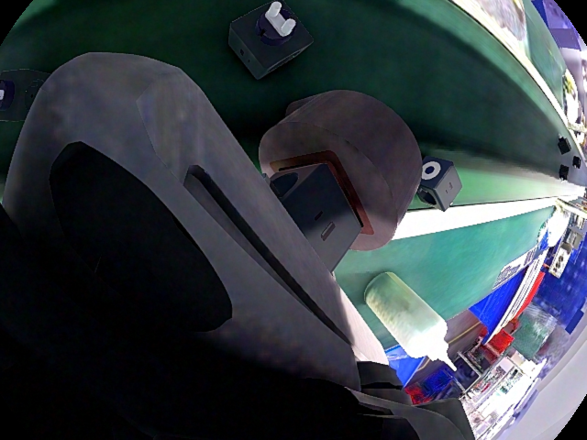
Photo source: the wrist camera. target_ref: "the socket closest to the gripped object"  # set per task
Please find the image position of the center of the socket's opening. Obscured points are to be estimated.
(319, 196)

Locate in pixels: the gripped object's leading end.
(319, 197)

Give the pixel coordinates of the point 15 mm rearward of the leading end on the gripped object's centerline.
(306, 211)

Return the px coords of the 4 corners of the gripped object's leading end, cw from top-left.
(278, 171), (328, 161), (363, 227), (312, 222)

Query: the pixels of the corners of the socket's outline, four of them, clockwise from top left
(276, 168), (330, 160), (365, 228), (311, 221)

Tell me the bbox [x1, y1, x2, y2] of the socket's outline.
[276, 160, 365, 228]

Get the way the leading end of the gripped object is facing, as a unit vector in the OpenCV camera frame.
[0.61, -0.67, 0.41]

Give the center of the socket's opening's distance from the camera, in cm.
17.5 cm

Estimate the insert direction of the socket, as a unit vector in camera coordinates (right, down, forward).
[0.61, -0.69, 0.40]

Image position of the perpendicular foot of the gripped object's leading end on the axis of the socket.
(317, 198)

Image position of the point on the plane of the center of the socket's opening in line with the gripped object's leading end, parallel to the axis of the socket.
(320, 195)

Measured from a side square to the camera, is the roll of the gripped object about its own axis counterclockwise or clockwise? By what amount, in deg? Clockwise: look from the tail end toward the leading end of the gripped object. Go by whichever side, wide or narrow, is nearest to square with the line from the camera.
30 degrees clockwise

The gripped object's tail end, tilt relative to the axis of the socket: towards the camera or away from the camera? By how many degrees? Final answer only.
1 degree towards

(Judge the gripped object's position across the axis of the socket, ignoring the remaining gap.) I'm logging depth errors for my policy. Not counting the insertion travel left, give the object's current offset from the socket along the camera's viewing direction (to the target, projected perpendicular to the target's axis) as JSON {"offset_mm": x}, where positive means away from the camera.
{"offset_mm": -2.3}

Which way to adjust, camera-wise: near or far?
Far.
